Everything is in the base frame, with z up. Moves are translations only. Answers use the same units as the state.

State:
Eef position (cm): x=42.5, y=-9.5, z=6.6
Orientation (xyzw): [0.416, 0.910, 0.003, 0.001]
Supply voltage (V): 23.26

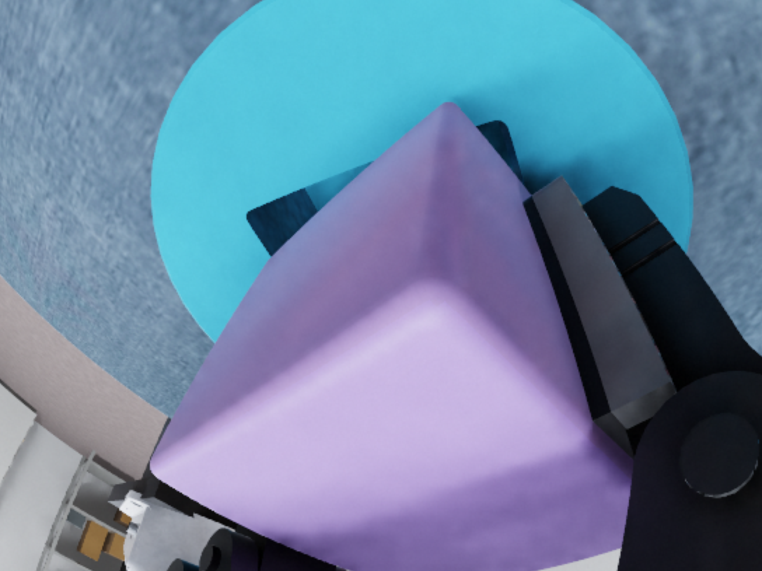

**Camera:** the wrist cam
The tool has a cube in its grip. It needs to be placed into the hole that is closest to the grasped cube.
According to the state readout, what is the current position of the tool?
x=42.5, y=-9.5, z=6.6
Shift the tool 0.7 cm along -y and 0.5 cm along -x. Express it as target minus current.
x=-0.5, y=-0.7, z=0.0
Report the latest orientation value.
[0.416, 0.910, 0.003, 0.001]
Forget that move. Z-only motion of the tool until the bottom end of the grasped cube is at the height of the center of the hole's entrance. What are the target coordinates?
x=42.5, y=-9.5, z=6.2
